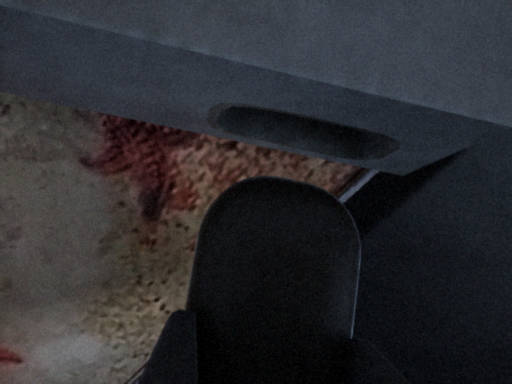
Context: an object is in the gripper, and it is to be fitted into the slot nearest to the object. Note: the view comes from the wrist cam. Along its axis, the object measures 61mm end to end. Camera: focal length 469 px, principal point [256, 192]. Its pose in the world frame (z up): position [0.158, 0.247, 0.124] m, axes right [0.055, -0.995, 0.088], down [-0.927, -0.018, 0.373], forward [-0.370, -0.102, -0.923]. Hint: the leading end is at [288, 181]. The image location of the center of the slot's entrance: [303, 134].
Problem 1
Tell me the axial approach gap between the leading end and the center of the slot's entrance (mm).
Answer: 8.8 mm
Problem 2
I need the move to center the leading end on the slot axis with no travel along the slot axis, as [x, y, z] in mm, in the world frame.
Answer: [0.7, -1.3, 1.4]
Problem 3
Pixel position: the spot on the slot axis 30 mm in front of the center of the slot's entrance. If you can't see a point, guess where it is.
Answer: [281, 302]
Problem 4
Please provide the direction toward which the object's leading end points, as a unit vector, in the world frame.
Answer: [0.84, -0.15, -0.52]
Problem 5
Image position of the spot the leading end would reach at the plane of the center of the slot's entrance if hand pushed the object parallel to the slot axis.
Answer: [294, 135]
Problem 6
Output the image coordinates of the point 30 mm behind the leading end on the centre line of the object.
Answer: [264, 354]
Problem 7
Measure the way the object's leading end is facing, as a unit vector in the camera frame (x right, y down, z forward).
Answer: [0.15, -0.97, 0.19]
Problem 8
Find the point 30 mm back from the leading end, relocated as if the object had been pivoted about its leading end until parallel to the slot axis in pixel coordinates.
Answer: [264, 355]
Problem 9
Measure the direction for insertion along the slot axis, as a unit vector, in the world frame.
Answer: [0.82, -0.15, -0.55]
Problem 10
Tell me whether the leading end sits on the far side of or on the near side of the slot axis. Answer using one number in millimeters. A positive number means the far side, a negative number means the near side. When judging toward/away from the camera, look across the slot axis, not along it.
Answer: 1.3
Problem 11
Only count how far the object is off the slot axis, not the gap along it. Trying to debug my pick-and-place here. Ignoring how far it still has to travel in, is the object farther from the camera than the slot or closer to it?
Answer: Farther
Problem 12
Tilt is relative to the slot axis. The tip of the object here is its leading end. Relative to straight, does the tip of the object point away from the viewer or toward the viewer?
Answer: toward
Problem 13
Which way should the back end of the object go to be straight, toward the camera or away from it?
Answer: Toward the camera, by 2°.
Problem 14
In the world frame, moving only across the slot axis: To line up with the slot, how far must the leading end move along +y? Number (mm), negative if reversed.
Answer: -1.3
